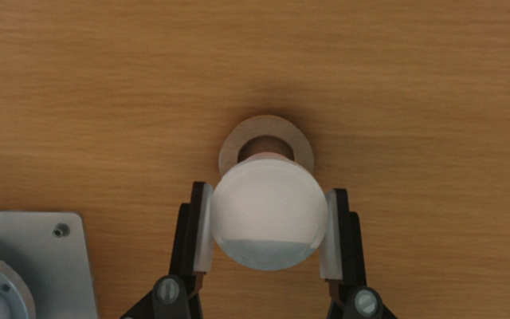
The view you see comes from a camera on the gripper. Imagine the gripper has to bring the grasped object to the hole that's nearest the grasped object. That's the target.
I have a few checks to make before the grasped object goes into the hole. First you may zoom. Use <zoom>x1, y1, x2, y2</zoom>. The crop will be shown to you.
<zoom>200, 120, 350, 270</zoom>
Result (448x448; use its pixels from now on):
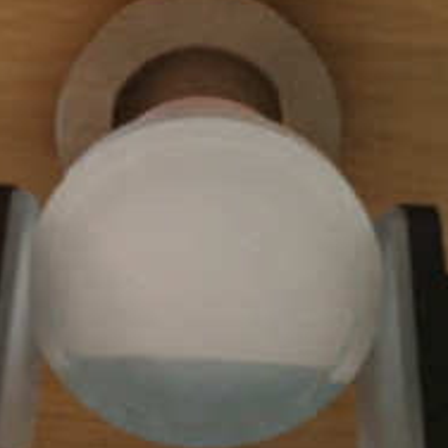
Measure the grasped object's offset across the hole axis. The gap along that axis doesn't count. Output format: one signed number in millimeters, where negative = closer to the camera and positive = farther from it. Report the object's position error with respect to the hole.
4
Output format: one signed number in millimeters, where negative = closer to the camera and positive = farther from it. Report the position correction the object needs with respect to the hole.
-4
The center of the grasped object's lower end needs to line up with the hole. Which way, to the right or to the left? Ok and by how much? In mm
0 mm
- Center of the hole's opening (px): (197, 136)
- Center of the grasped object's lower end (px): (201, 194)
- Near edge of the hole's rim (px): (193, 45)
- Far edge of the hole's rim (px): (202, 222)
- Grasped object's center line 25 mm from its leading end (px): (202, 234)
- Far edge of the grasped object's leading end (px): (206, 287)
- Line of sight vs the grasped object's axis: 18°
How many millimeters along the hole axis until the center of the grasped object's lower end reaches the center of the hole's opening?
Hard to tell from nearly end-on: roughly 31 to 52 mm. A side view would settle it.
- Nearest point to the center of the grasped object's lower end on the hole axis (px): (199, 175)
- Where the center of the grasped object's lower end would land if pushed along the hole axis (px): (199, 152)
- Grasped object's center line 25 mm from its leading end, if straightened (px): (203, 237)
